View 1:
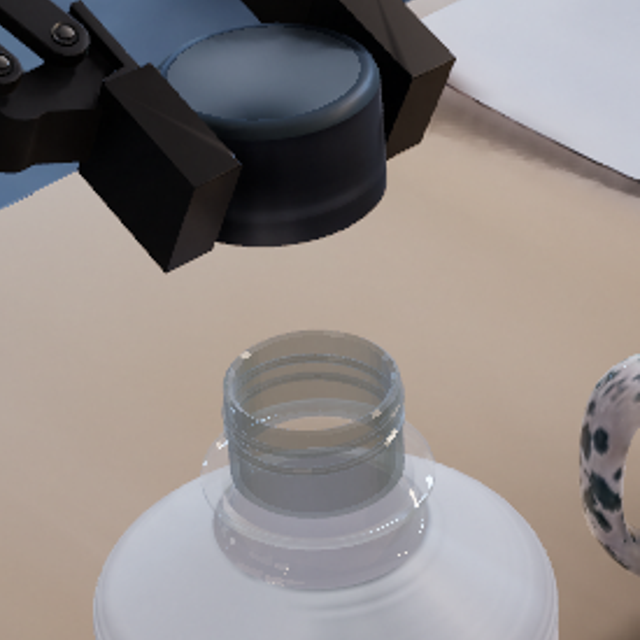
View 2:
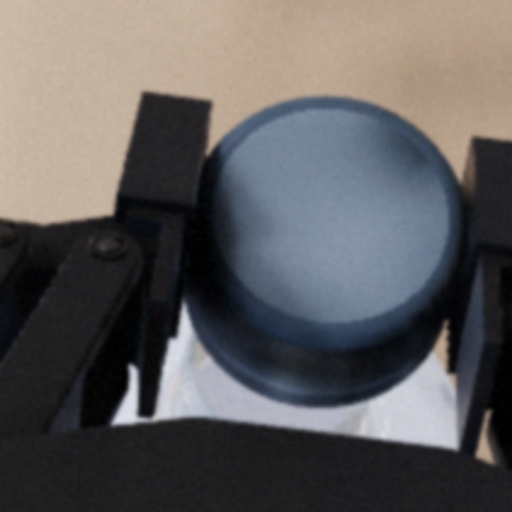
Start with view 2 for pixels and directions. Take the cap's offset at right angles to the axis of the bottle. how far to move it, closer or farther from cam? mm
farther, 3.3 mm

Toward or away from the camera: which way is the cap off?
Toward the camera

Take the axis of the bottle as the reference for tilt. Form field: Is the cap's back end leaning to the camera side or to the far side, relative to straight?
The back end leans 2° to the camera side.

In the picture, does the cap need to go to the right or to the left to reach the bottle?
It needs to go to the left.

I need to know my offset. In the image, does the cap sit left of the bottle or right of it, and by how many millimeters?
Right of it, 2.0 mm

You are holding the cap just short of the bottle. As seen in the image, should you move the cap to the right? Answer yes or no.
No
